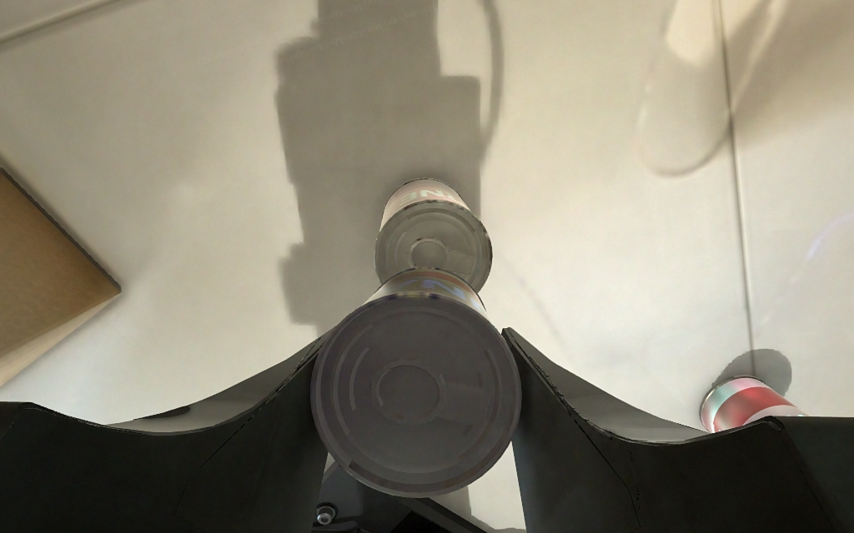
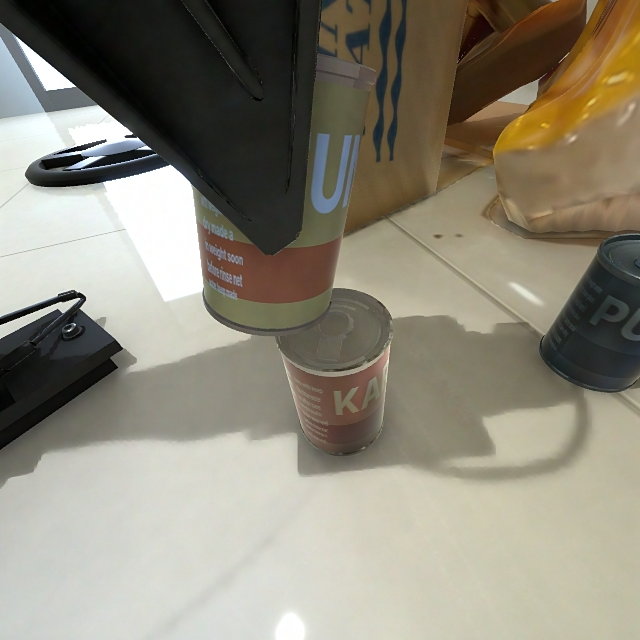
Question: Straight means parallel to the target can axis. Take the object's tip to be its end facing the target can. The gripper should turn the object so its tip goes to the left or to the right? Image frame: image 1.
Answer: So the tip goes to the left.
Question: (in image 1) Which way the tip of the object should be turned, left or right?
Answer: It should be turned to the left.
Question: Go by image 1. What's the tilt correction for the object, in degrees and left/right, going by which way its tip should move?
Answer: 3° left
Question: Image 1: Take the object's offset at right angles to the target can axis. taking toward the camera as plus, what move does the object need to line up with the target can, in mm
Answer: +25.2 mm
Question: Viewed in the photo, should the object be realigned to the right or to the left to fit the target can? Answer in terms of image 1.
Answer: Right
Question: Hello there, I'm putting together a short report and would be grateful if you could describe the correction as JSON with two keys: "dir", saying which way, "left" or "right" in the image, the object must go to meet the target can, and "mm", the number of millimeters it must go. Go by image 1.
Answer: {"dir": "right", "mm": 8.3}
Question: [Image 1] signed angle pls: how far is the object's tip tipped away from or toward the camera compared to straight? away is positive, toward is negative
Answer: +14°
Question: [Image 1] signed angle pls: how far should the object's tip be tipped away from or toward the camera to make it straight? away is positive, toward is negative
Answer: -14°
